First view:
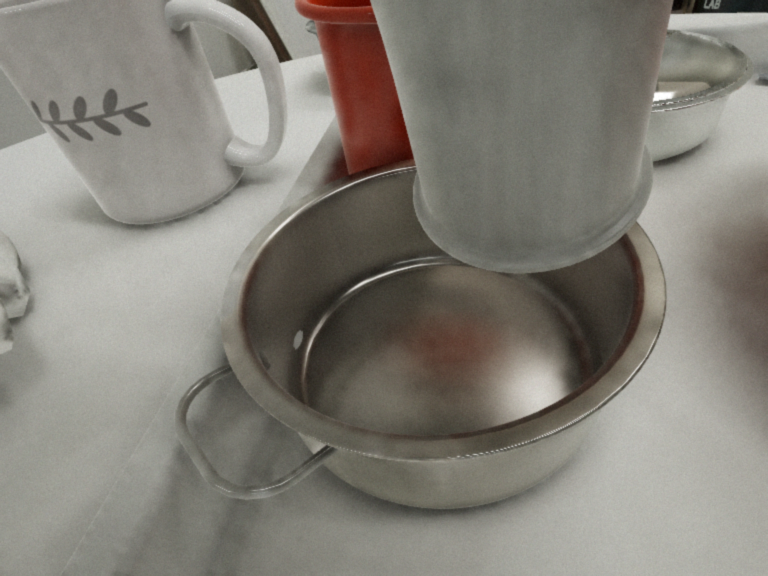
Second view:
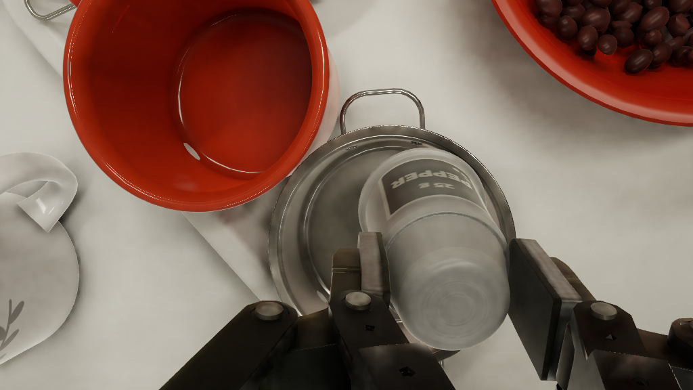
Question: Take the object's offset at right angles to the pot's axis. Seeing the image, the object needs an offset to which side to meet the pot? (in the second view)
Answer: The left

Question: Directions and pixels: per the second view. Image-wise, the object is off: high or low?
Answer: High

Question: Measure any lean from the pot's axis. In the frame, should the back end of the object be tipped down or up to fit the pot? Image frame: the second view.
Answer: up

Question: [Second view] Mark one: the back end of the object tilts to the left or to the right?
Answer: right

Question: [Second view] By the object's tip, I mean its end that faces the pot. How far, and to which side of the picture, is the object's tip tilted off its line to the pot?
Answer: 5.9° to the left
